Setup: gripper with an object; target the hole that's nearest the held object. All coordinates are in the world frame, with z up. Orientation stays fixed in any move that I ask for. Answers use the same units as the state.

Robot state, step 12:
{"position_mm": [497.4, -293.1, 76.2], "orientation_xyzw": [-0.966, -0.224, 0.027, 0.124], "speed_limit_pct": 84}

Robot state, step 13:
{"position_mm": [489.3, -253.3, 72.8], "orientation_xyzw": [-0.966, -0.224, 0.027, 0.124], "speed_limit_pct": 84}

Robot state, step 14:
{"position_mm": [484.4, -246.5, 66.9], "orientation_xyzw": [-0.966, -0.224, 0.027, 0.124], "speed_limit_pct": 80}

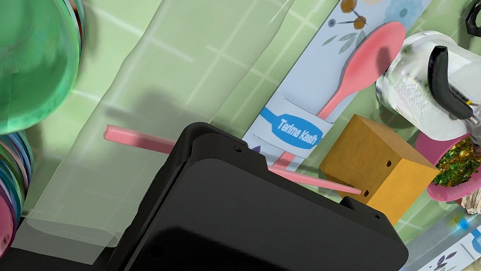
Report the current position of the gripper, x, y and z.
[484.4, -246.5, 66.9]
